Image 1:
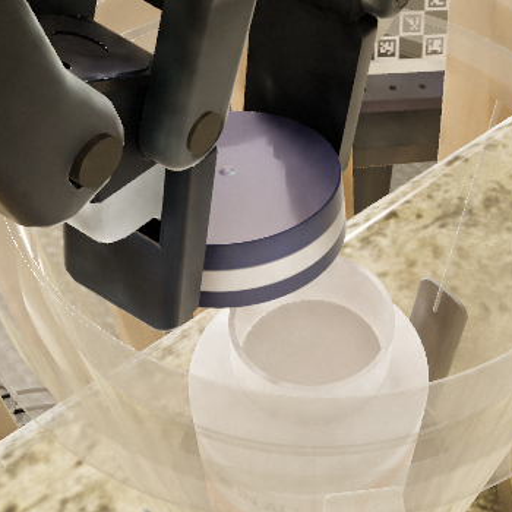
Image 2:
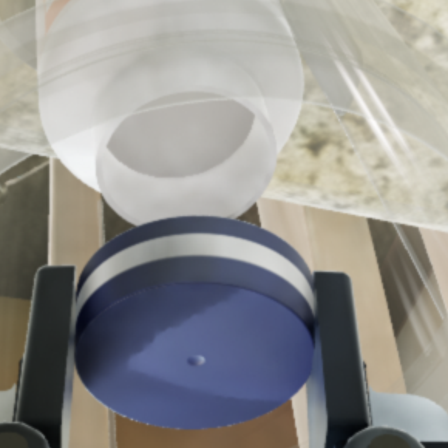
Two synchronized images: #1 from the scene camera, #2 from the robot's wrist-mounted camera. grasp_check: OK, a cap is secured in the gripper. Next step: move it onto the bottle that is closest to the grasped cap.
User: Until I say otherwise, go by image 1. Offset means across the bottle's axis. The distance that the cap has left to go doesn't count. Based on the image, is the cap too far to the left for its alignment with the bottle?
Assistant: Yes
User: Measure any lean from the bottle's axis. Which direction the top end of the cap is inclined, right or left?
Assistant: It is inclined to the left.
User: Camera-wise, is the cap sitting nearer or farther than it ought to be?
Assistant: farther
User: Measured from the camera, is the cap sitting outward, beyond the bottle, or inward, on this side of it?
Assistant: Outward
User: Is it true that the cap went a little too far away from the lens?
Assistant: Yes
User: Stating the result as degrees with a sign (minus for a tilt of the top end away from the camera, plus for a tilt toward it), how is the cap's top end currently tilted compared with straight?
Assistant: -11°
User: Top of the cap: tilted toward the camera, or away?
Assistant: Away
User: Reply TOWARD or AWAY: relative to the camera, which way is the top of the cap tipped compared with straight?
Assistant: AWAY
